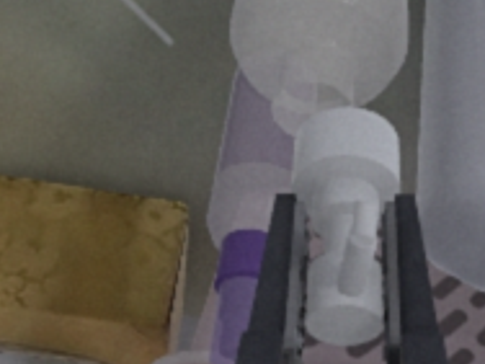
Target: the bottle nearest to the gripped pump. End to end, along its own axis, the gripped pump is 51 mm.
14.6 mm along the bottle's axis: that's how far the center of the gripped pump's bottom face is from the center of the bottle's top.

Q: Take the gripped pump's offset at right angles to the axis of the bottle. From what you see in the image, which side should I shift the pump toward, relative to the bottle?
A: The left
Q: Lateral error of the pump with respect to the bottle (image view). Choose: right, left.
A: Right
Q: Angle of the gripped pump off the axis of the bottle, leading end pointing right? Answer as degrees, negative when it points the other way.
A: -2
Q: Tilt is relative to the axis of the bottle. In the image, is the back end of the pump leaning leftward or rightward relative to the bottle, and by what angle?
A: Rightward, 2°
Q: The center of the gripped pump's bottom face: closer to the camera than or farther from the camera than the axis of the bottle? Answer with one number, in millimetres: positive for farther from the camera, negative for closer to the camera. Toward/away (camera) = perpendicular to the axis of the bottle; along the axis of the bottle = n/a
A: +8.5
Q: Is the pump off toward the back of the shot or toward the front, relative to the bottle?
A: Toward the back
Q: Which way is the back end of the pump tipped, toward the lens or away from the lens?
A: Toward the lens
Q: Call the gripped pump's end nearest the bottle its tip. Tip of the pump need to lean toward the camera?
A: Yes
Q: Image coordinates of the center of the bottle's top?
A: [315, 73]
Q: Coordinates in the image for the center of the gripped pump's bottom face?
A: [346, 143]
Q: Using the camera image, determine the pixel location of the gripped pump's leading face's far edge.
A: [343, 179]
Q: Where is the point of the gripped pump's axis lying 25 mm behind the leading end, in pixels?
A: [346, 222]
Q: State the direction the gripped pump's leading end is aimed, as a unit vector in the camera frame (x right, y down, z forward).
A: [0.02, -0.74, 0.67]
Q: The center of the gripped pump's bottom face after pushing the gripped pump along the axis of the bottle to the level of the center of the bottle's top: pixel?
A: [348, 102]
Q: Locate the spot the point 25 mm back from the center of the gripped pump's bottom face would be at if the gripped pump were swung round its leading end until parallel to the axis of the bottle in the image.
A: [342, 225]
